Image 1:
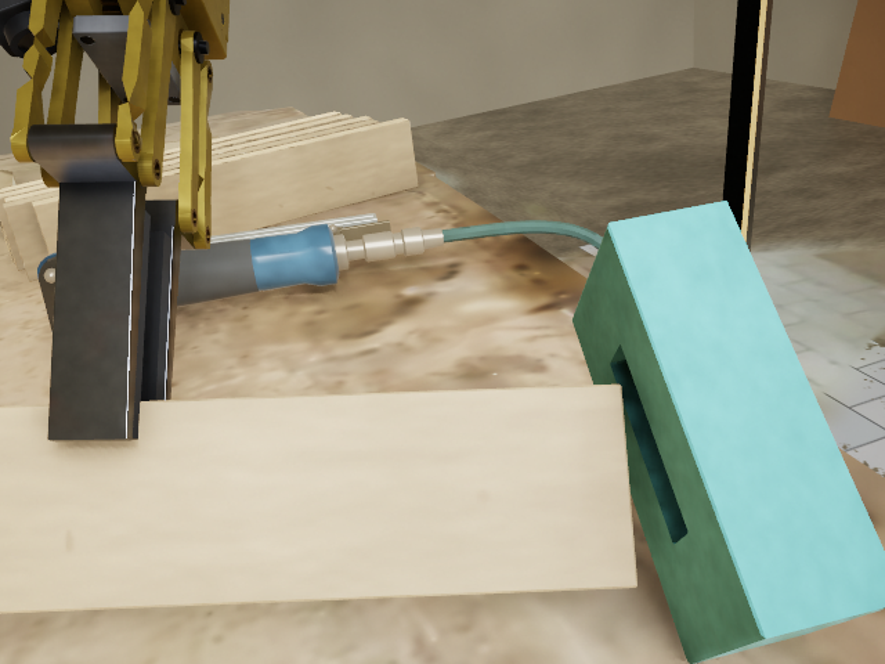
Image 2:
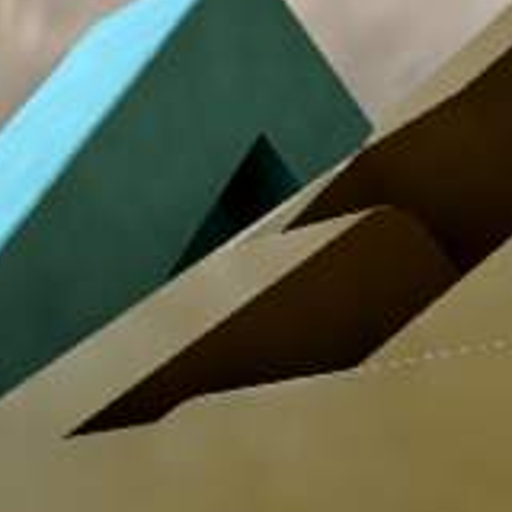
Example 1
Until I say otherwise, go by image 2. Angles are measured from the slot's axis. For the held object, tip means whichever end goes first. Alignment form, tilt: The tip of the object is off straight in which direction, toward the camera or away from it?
The tip is off straight by 9.7° away from the camera.
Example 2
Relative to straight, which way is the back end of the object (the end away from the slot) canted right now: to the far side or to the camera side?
Camera side
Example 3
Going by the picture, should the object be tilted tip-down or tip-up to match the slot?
tip-down
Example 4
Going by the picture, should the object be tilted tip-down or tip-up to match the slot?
tip-down
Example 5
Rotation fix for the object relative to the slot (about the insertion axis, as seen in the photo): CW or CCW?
CCW
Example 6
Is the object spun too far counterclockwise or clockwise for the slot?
Clockwise
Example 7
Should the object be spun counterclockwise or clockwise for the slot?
Counterclockwise
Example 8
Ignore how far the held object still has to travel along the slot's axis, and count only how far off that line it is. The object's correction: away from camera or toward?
Toward the camera.
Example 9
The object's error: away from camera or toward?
Away from the camera.
